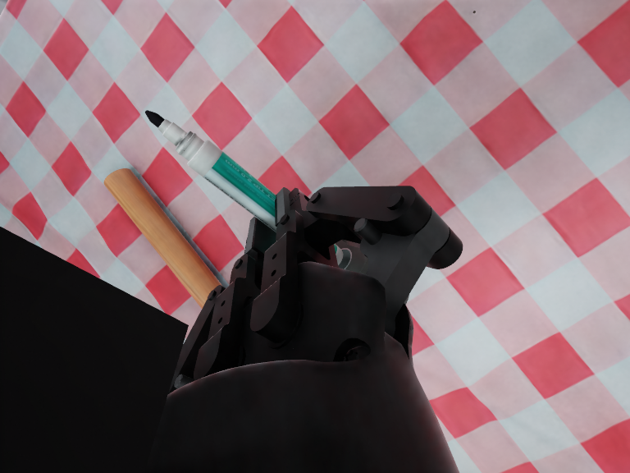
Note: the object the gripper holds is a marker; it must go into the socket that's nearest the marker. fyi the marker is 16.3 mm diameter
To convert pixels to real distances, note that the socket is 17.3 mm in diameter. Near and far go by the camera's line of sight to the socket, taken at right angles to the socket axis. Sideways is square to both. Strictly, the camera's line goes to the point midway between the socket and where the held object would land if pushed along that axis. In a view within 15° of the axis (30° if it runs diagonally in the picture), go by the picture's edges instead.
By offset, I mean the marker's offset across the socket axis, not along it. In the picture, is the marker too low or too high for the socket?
It's too low in the picture.
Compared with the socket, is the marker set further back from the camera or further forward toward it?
Further back
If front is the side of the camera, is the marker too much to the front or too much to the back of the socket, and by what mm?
Too much to the back, 1.8 mm.
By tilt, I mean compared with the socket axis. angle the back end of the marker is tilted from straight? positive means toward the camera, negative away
-4°
